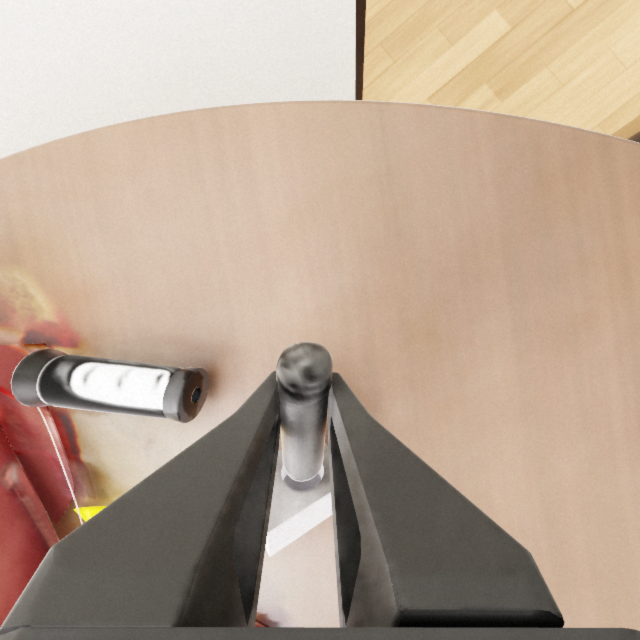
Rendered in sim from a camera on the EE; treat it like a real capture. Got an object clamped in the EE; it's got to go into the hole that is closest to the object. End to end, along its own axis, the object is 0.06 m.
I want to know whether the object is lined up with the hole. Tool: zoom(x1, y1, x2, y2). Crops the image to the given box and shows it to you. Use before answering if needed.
zoom(220, 330, 420, 530)
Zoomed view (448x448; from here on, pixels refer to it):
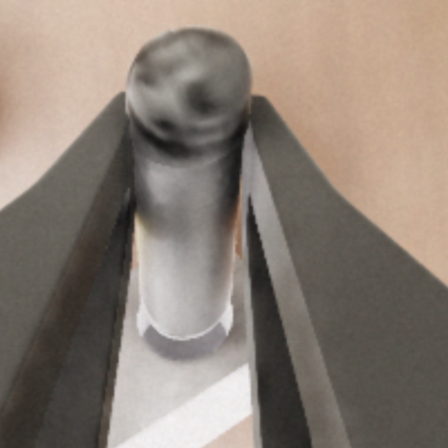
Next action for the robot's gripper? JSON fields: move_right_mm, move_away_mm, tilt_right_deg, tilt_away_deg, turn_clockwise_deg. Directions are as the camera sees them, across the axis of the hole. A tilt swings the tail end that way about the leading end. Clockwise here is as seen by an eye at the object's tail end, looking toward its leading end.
{"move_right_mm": 0.2, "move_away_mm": -0.5, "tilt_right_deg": 1, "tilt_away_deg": 1, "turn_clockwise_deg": 0}
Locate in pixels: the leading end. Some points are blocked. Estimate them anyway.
(184, 304)
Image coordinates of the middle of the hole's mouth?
(185, 314)
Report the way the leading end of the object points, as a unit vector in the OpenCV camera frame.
[-0.03, 0.81, 0.58]
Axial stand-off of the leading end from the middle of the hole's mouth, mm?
2 mm
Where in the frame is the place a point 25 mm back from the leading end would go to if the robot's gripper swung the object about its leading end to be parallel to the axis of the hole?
(186, 217)
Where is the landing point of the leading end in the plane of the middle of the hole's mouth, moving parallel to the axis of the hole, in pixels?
(184, 312)
